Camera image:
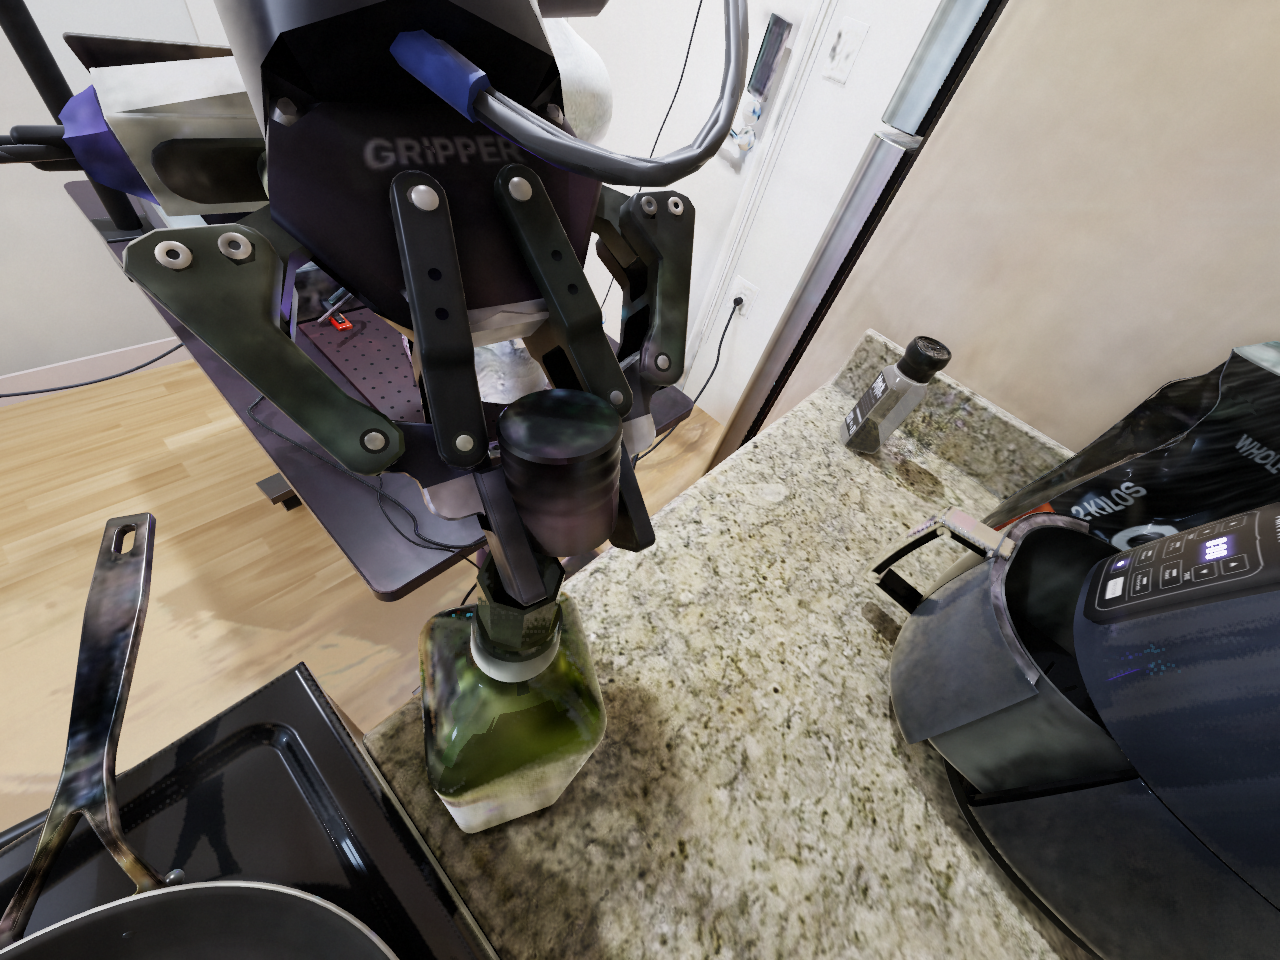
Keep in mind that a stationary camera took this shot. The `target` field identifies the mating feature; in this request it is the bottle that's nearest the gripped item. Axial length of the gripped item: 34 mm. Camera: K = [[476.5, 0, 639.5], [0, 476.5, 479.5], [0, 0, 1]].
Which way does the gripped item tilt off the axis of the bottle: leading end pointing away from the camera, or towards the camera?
Towards

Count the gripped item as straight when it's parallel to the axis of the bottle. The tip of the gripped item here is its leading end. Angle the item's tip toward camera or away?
away

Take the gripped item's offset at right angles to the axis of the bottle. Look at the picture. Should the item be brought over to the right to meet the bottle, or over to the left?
left

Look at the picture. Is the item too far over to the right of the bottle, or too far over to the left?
right

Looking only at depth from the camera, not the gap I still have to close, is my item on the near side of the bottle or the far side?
It's on the far side.

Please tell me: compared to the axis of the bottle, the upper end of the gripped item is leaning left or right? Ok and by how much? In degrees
9° left

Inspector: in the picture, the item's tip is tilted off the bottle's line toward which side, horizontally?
Right
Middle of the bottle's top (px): (522, 574)
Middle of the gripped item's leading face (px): (564, 515)
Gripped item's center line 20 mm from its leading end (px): (562, 464)
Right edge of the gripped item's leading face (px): (617, 516)
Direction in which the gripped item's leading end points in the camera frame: [-0.07, 0.73, 0.68]

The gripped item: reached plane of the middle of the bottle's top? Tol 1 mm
No
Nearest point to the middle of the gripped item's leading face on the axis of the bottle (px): (524, 548)
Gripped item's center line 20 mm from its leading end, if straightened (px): (573, 472)
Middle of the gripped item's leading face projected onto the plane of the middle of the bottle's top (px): (560, 542)
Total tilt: 12°
